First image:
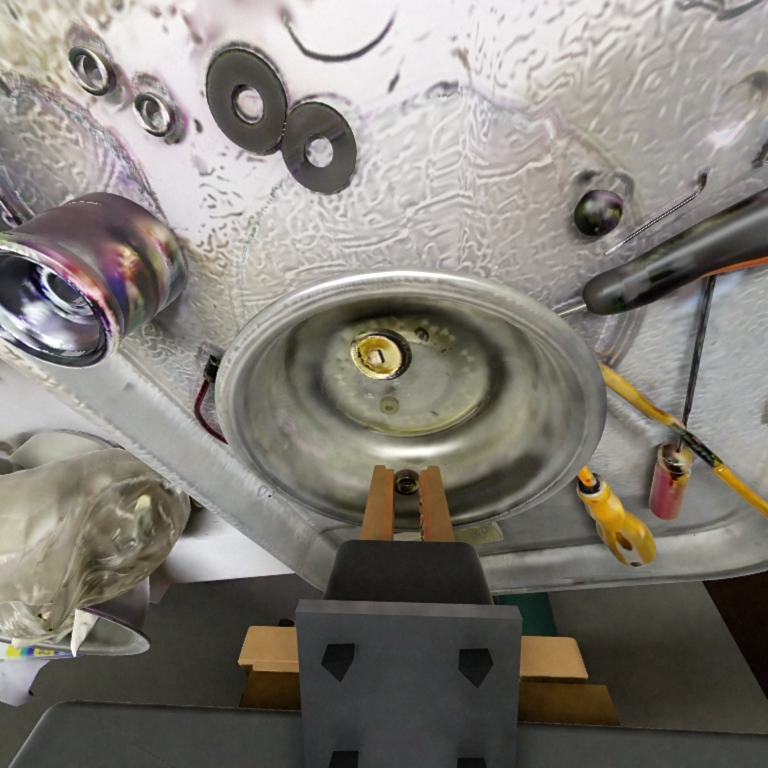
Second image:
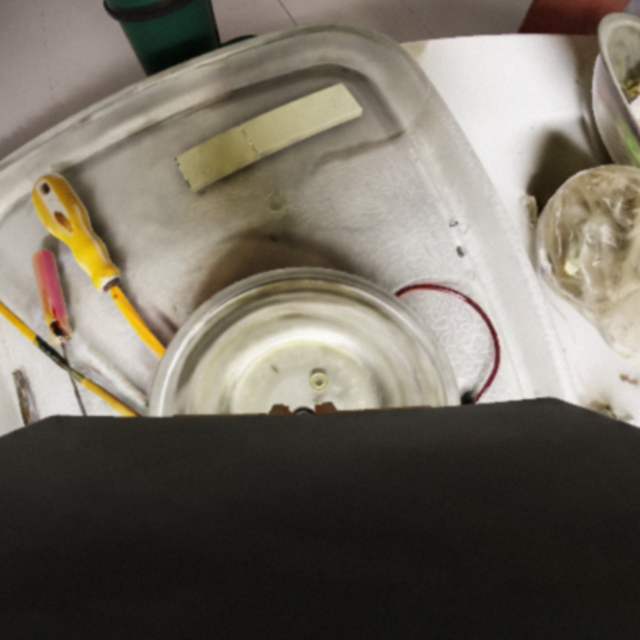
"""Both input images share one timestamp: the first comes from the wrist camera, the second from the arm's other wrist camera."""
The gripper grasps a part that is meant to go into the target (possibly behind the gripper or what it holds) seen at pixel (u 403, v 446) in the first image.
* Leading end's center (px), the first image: (406, 478)
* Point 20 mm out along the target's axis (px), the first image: (402, 493)
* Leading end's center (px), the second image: (303, 417)
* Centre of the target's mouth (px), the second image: (306, 430)
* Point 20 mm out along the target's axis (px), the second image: (308, 438)
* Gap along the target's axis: 9.4 mm
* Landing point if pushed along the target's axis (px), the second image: (302, 414)
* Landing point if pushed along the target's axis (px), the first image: (407, 457)
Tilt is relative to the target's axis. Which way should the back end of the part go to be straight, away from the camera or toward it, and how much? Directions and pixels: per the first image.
Away from the camera, 8 degrees.
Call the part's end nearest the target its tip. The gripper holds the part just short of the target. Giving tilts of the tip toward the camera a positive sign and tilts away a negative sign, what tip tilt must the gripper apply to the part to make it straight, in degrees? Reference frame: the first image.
+8°
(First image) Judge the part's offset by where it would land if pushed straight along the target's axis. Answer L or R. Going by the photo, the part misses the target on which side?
R
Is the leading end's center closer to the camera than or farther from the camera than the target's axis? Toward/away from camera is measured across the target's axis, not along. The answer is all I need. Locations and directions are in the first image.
Farther
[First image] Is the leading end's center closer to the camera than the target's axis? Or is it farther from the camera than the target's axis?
Farther
